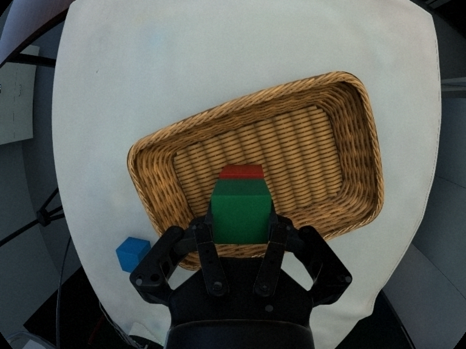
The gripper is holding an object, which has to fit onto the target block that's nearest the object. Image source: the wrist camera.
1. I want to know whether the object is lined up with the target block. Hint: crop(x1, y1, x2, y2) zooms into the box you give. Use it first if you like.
crop(180, 130, 280, 230)
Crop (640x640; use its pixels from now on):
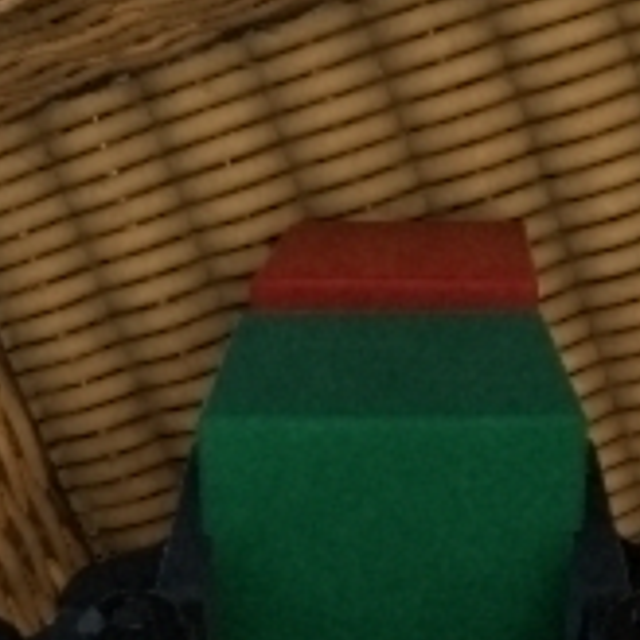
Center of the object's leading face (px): (391, 446)
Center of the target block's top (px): (395, 415)
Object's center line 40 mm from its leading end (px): (392, 554)
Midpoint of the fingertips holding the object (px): (392, 480)
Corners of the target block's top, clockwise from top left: (247, 280), (539, 277), (535, 541), (263, 539)
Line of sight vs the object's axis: 22°
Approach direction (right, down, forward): [0.10, -0.26, 0.96]
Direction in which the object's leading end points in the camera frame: [0.04, -0.26, 0.97]
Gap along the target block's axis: 8 mm
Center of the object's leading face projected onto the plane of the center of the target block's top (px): (394, 428)
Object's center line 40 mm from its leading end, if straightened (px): (374, 553)

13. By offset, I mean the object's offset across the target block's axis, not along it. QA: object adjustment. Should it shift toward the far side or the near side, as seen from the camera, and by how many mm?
Near side, 2 mm

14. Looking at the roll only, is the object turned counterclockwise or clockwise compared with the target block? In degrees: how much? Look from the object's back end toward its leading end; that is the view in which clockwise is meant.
Clockwise, 1°

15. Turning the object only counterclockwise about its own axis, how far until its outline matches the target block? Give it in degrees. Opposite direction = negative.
1

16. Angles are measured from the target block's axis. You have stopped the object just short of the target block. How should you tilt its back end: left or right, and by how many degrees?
Left, 3°
